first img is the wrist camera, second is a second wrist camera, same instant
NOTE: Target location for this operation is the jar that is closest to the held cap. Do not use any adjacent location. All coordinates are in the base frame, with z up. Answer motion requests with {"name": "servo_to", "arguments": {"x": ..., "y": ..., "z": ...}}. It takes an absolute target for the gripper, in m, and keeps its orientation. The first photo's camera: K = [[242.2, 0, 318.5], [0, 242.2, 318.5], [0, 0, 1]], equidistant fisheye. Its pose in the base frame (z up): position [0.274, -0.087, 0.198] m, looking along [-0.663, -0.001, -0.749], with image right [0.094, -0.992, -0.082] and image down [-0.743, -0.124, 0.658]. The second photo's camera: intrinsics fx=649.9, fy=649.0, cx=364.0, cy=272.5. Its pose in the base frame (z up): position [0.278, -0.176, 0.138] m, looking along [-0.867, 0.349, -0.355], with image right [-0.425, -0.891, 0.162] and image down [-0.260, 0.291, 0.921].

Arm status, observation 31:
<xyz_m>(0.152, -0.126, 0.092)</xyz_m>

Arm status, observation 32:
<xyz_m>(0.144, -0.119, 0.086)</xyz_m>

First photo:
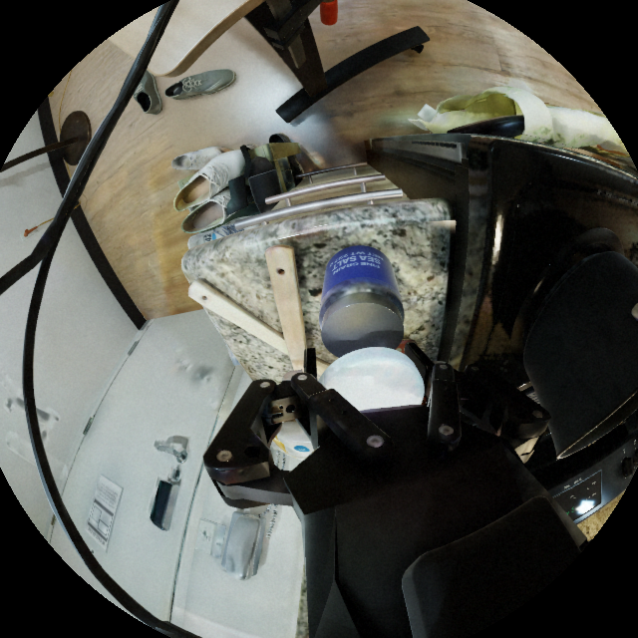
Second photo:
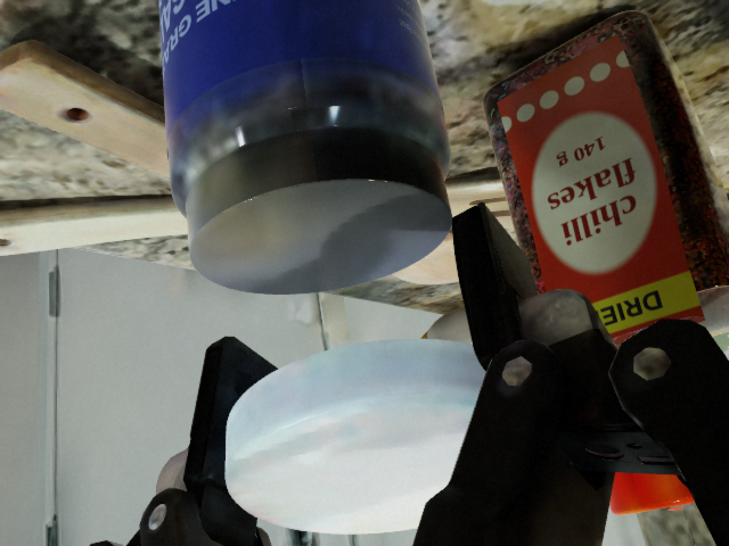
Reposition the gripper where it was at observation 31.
{"name": "servo_to", "arguments": {"x": 0.152, "y": -0.126, "z": 0.092}}

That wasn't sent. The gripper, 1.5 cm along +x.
{"name": "servo_to", "arguments": {"x": 0.159, "y": -0.119, "z": 0.086}}

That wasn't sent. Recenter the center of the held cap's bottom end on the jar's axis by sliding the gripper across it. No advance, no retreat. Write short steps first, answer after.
Now at (0.144, -0.119, 0.086)
Move by (0.008, 0.004, 0.000)
x: 0.144 + 0.008 = 0.152
y: -0.119 + 0.004 = -0.115
z: 0.086 + 0.000 = 0.086
So: {"name": "servo_to", "arguments": {"x": 0.152, "y": -0.115, "z": 0.086}}
